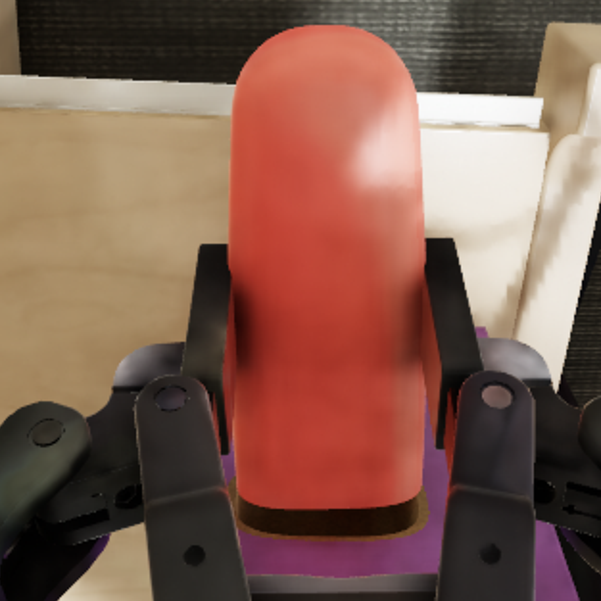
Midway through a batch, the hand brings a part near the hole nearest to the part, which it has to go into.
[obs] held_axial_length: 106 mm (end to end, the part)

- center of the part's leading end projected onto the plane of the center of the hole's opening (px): (326, 514)
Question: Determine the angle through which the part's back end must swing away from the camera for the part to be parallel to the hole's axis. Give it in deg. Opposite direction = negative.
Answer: +1.7
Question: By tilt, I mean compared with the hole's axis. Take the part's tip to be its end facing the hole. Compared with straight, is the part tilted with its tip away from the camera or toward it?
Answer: It's tilted with its tip away from the camera.
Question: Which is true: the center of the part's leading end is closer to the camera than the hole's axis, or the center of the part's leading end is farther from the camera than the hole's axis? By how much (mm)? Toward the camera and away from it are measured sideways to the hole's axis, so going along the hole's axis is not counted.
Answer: closer, 4 mm
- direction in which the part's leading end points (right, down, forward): [0.02, 0.90, 0.44]
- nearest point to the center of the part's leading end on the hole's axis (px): (329, 462)
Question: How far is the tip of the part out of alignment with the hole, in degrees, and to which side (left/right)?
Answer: 3.1 degrees, right
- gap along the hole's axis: 12 mm
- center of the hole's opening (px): (327, 500)
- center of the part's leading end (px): (328, 475)
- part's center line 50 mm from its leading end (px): (326, 295)
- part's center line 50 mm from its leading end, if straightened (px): (340, 291)
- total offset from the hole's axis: 4 mm
